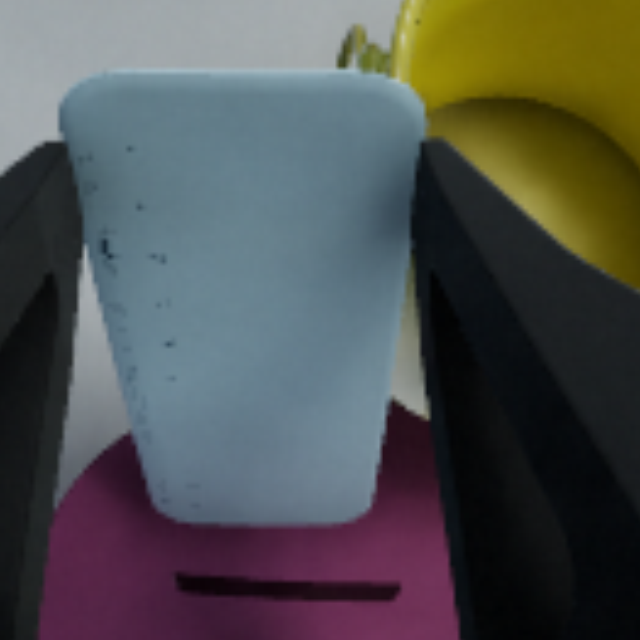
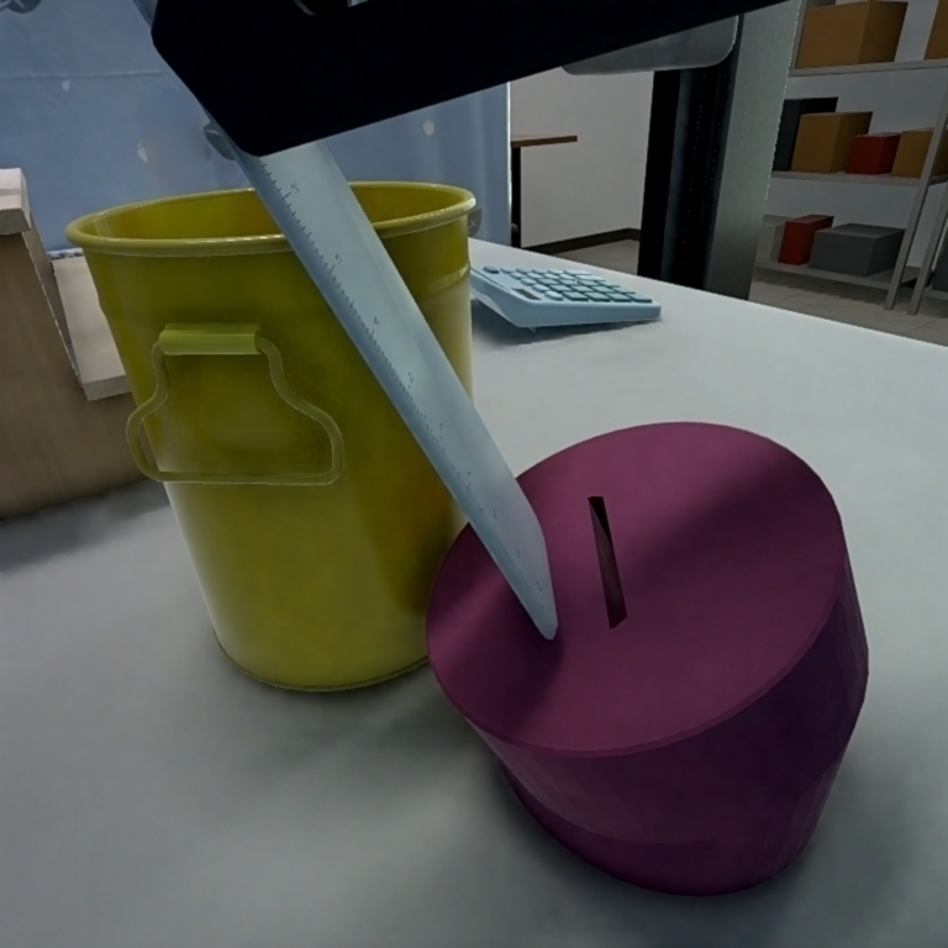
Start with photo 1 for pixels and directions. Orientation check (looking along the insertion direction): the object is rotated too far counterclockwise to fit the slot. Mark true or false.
True
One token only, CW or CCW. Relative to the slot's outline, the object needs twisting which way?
CW
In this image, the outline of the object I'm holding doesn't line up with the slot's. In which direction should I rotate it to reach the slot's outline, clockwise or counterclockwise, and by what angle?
Clockwise, 3.6°.
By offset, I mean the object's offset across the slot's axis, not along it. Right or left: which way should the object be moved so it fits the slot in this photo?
right
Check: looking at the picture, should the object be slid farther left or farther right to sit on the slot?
Farther right
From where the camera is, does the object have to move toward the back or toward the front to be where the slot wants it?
front
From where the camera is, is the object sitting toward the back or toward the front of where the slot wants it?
back
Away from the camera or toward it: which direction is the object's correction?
Toward the camera.
